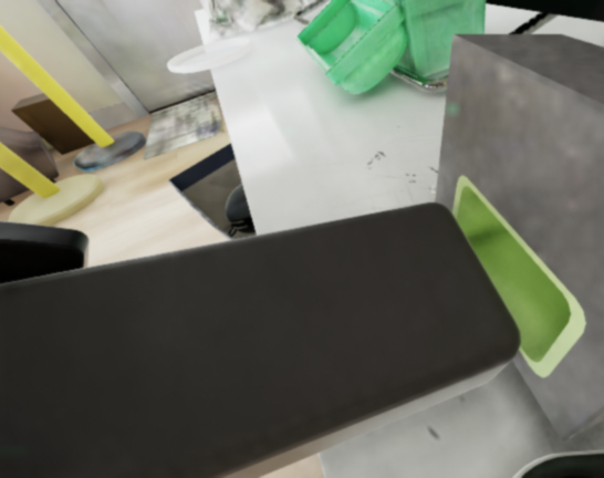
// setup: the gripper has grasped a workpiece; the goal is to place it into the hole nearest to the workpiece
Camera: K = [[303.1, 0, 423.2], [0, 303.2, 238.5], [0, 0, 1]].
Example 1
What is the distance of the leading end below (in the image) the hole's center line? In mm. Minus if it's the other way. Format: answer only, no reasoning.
2.3

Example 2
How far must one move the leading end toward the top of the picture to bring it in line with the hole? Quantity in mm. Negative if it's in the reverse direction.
2.3

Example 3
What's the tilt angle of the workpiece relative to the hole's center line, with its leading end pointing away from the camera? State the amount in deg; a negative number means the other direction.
0

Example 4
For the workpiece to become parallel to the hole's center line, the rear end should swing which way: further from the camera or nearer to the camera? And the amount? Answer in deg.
0°

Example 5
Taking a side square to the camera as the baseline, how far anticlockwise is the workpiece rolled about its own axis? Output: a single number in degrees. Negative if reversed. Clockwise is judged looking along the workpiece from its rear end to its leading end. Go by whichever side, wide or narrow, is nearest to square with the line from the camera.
25

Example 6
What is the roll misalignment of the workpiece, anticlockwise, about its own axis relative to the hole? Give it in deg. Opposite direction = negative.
-8

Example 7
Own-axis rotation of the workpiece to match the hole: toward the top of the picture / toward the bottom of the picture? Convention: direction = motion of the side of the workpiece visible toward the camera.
Up

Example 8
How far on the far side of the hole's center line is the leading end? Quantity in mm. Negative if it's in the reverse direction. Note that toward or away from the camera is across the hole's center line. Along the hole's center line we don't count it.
4.0

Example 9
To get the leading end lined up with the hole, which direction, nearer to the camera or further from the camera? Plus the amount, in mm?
4.0 mm nearer

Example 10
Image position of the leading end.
[473, 282]

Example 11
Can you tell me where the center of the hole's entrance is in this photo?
[496, 266]

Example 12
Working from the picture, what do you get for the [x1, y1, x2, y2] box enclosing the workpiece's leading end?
[438, 200, 531, 369]

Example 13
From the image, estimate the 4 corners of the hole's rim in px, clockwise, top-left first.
[463, 179], [577, 310], [535, 368], [452, 242]

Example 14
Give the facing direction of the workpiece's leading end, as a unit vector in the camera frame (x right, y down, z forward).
[0.93, -0.21, 0.30]

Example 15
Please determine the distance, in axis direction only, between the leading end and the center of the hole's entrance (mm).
5.9

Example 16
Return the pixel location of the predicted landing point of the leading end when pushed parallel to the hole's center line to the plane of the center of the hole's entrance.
[492, 276]
